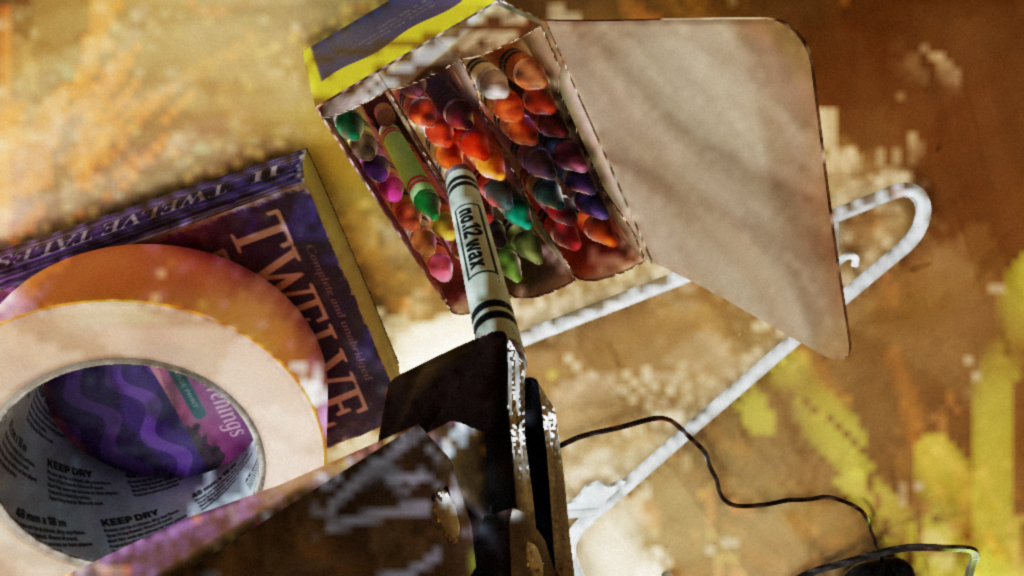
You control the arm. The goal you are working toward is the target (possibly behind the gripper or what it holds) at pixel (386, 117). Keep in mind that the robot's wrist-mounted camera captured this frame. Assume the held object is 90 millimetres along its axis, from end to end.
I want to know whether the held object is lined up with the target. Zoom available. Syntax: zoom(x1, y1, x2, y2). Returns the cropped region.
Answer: zoom(330, 0, 600, 270)
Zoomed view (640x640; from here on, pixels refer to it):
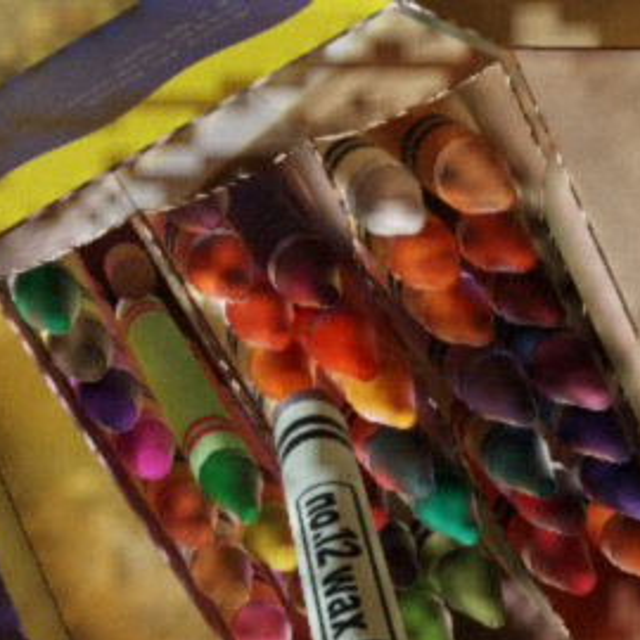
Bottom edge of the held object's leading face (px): (308, 452)
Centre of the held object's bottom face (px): (307, 419)
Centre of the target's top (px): (133, 278)
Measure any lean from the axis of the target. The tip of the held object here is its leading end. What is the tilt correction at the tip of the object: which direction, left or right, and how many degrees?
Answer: Left, 8°
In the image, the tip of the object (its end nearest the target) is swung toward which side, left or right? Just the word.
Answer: right
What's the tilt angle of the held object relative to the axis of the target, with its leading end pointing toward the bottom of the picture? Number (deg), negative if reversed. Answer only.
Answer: -3
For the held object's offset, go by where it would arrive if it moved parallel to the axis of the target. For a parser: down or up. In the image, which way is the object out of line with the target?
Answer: up
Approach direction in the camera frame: [-0.29, -0.45, 0.85]
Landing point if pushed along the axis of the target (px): (165, 217)
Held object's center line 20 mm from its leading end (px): (326, 497)
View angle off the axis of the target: 16°
